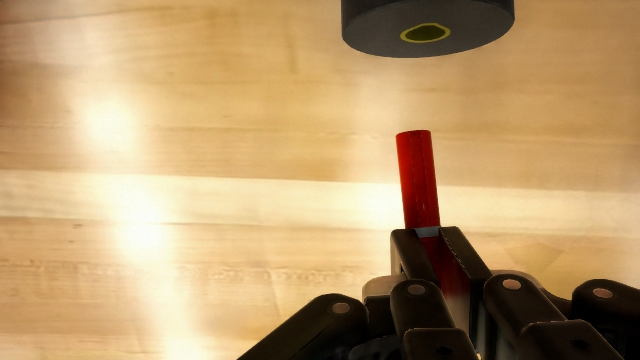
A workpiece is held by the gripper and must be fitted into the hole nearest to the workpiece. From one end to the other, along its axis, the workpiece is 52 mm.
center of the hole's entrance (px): (425, 33)
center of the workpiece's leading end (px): (413, 132)
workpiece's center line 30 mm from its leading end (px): (422, 226)
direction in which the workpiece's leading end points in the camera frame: [-0.09, -0.99, 0.09]
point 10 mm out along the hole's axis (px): (426, 63)
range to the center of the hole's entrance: 17.9 cm
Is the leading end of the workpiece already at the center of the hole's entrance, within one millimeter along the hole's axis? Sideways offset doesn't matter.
no
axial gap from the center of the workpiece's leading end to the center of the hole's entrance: 32.2 mm
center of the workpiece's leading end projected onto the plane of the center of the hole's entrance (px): (410, 34)
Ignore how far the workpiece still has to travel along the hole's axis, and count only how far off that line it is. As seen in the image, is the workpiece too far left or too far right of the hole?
Too far left
